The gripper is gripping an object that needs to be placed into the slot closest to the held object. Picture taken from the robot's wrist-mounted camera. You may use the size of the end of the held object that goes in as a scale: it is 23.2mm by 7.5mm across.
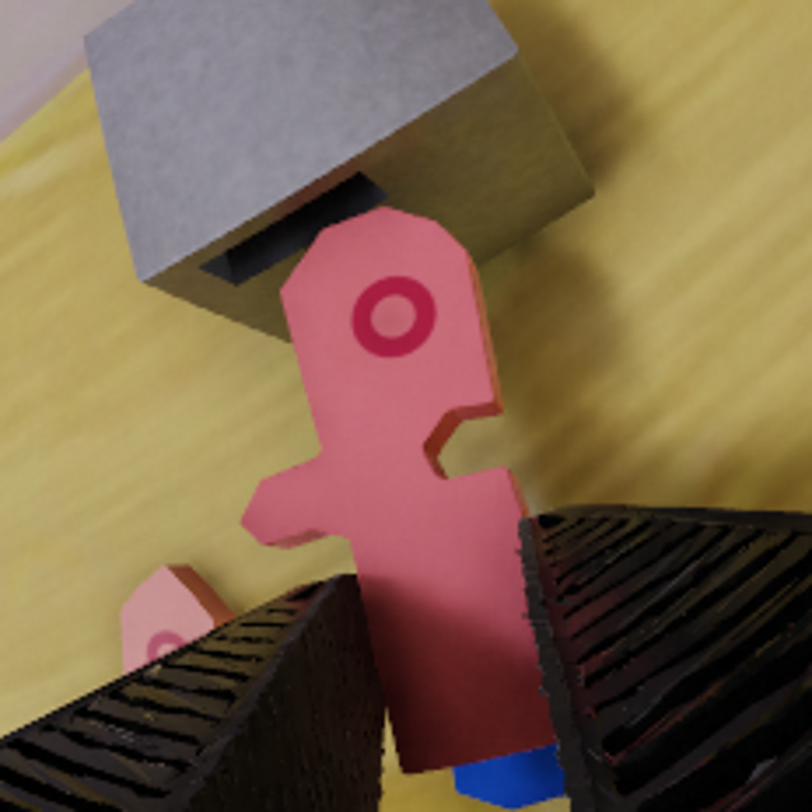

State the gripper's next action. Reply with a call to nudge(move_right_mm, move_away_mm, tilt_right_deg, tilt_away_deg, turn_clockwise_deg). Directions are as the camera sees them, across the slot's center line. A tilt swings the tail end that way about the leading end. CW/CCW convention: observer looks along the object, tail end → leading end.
nudge(-8.6, 2.4, 10, 1, -8)

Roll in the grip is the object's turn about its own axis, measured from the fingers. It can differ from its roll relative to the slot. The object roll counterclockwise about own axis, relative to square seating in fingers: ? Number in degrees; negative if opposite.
0

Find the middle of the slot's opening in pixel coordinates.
(294, 233)

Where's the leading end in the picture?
(364, 227)

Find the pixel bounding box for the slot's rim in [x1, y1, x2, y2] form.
[197, 170, 390, 286]

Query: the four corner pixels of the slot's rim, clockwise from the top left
(197, 267), (360, 170), (390, 196), (236, 286)

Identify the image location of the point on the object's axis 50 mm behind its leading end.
(464, 620)

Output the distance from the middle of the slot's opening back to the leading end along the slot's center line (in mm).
4.4 mm

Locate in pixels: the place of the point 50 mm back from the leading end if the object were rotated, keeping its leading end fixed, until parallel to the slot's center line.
(540, 594)

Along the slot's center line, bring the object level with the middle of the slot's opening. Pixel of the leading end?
(352, 199)
